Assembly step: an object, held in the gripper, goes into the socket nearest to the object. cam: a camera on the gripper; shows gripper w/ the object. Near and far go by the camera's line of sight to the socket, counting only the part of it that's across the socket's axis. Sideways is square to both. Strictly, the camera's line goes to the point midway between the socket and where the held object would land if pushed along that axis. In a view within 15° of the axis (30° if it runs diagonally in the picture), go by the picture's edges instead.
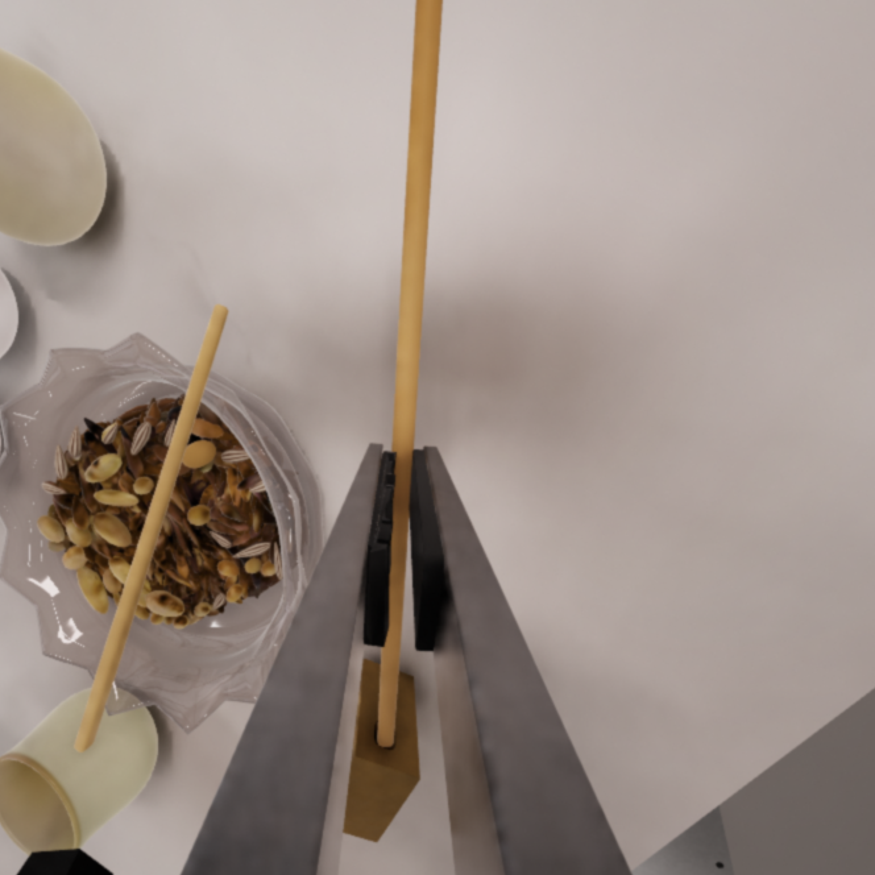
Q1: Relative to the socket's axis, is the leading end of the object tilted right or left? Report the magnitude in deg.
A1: 16° right

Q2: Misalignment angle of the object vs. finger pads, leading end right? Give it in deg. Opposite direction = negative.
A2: 0

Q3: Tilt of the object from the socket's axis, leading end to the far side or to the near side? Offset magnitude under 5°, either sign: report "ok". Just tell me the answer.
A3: far side

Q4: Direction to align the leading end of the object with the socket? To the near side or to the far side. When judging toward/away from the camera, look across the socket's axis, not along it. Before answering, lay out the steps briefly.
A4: Leading end at (385, 738), socket at (385, 734)
Gap along the axis ≈ 2.0 mm
Pushed straight in, it lands at (383, 741)
Its miss has a component of 6.0 px to the near side
Scale that way ≈ 2.21 px/mm
Offset = 6.0 / 2.21 = 2.7 mm
Answer: far side

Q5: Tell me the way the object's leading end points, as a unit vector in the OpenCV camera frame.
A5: [-0.05, 0.94, 0.34]
